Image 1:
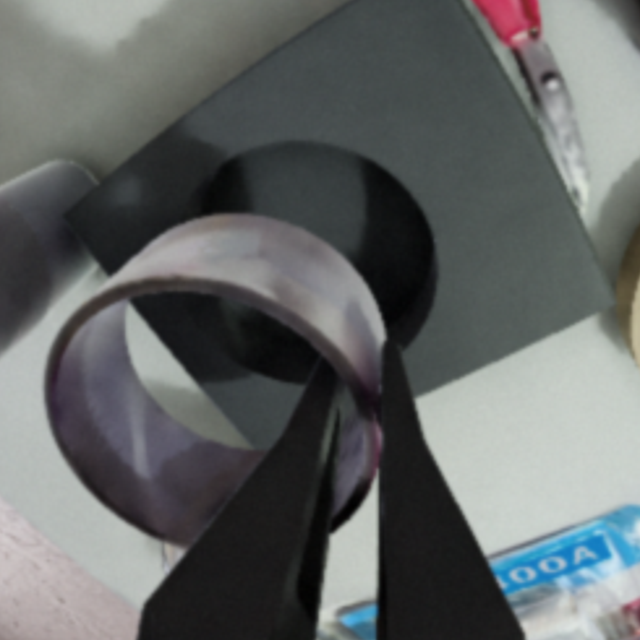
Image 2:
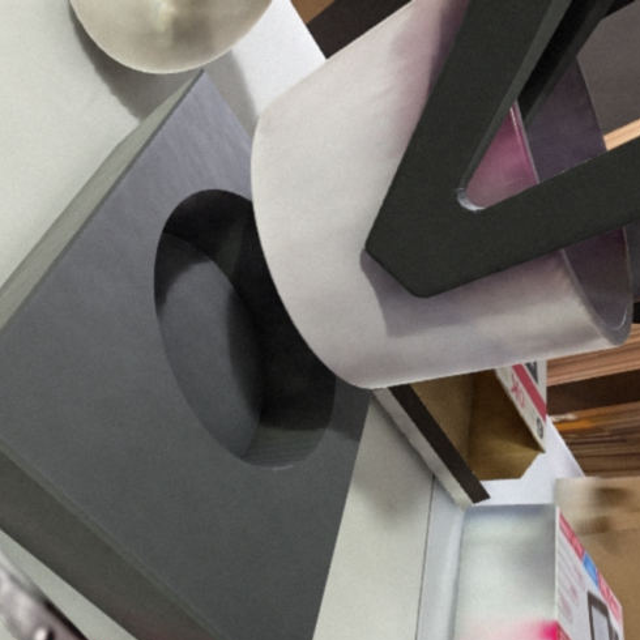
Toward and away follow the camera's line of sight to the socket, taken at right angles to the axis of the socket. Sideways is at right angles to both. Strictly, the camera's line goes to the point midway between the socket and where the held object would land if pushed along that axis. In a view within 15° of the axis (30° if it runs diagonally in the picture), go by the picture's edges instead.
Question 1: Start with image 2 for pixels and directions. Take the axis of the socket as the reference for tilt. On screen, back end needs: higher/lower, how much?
Higher, 1.6°
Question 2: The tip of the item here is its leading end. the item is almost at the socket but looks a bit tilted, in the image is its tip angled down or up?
its tip is angled up.
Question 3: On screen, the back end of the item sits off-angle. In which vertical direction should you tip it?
Up
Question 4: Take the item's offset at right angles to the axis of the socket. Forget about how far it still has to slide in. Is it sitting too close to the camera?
No
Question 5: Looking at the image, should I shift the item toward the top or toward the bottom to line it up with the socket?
Shift it toward the bottom of the image.
